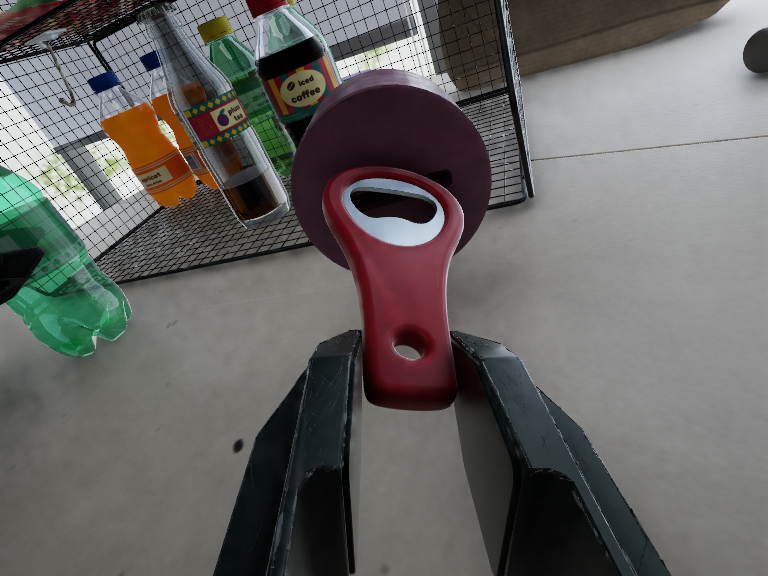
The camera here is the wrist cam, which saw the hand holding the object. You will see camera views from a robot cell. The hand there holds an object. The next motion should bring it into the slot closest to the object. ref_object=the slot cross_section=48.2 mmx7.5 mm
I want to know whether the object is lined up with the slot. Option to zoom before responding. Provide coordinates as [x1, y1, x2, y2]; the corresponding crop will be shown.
[190, 0, 610, 420]
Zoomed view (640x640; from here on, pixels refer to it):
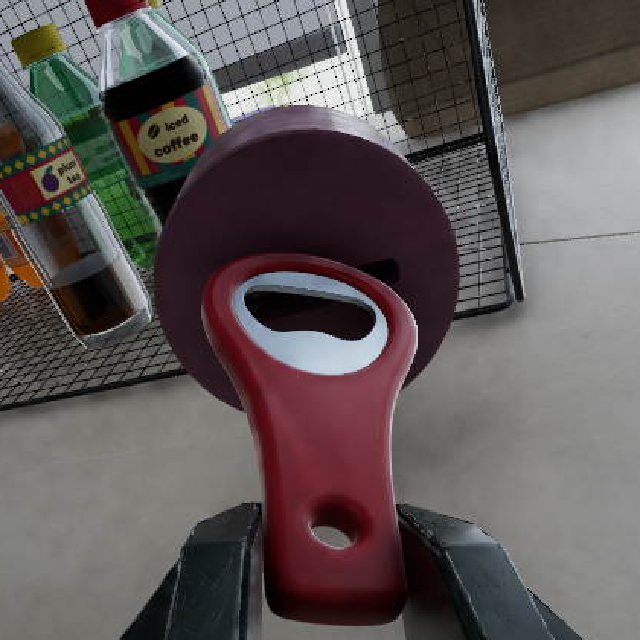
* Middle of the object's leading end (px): (305, 261)
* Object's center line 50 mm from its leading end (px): (318, 394)
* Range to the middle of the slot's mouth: 17.2 cm
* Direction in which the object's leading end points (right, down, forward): [-0.04, -0.69, 0.72]
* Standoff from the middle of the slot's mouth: 3 mm
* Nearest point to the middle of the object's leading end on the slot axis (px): (307, 300)
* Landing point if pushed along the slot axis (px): (305, 257)
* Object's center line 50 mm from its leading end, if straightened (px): (316, 351)
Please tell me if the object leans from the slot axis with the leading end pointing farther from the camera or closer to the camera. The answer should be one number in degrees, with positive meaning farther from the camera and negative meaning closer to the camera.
-11
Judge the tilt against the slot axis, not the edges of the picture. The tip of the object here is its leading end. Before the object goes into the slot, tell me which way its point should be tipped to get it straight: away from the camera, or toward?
Away
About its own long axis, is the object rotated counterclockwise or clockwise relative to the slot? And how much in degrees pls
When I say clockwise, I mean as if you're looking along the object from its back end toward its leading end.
Clockwise, 27 deg
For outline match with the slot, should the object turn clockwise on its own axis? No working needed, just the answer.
No
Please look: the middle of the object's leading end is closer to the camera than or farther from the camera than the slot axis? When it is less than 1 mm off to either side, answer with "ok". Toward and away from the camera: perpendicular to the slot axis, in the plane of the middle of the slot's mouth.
Closer
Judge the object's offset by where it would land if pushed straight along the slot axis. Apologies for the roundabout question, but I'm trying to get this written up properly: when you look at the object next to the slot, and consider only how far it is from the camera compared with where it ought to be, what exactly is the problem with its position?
It's too close to the camera
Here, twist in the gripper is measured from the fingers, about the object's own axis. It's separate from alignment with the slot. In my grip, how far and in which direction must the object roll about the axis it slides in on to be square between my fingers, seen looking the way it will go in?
11° counterclockwise
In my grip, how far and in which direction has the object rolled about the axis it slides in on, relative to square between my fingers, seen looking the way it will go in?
11° clockwise
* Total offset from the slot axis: 10 mm
